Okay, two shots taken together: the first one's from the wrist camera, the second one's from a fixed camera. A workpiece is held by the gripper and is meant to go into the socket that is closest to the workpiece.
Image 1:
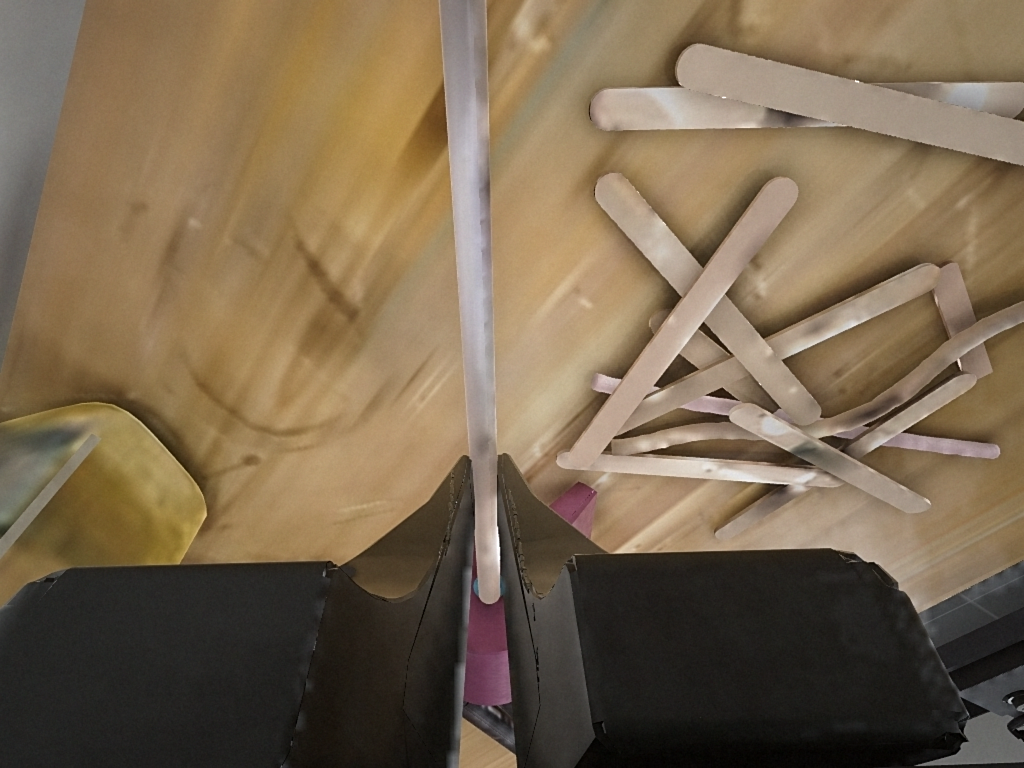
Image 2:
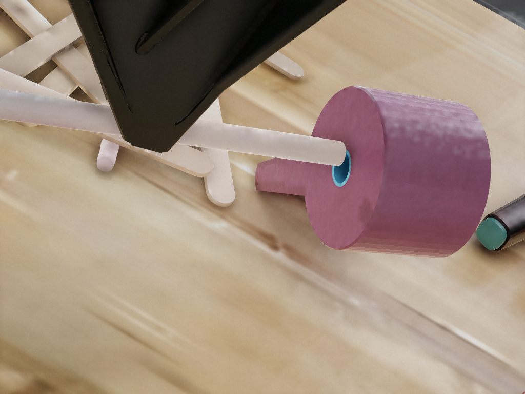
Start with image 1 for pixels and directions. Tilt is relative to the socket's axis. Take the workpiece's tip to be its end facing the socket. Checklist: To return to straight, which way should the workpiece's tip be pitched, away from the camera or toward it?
The tip should be pitched 2° toward the camera.
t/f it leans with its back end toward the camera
true
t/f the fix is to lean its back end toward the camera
false
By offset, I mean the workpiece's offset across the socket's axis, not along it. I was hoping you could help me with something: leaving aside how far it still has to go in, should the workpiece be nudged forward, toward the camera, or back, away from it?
back
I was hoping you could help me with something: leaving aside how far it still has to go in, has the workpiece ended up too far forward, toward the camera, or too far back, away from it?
forward
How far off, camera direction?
5 mm too close to the camera.
